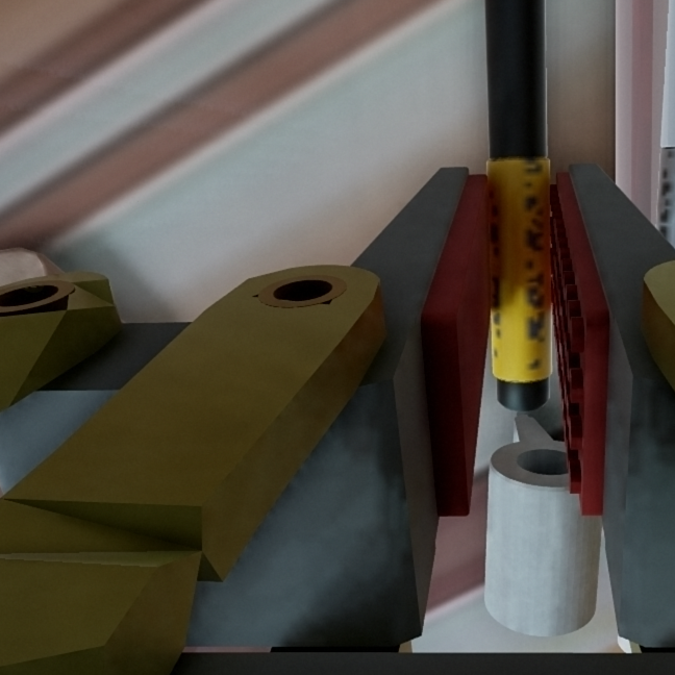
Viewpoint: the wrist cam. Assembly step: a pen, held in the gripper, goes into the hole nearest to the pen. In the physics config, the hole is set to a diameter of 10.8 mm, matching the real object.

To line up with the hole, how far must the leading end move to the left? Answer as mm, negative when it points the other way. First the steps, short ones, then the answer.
Leading end at (523, 404), hole at (547, 461)
Gap along the axis ≈ 9.9 mm
Pushed straight in, it lands at (520, 458)
Its miss has a component of 27.2 px to the left
Scale that way ≈ 5.81 px/mm
Offset = 27.2 / 5.81 = 4.7 mm
Answer: -4.7
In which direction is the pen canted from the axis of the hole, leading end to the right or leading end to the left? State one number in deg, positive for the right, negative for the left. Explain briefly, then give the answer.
Leading end at (523, 404)
50 mm back along its center line: (516, 96)
If it were straight, that would be at (537, 96)
The difference has a component of 20.8 px to the left
At about 6.47 px/mm, that's 20.8 / 6.47 = 3.2 mm
Its rear end leans asin(3.2 / 50) = 4° that way, so its leading end points to the right
Answer: 4
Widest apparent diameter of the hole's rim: 63 px
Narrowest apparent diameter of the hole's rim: 26 px
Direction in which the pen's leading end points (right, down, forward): [0.03, 0.98, 0.21]
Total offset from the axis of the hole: 4.7 mm
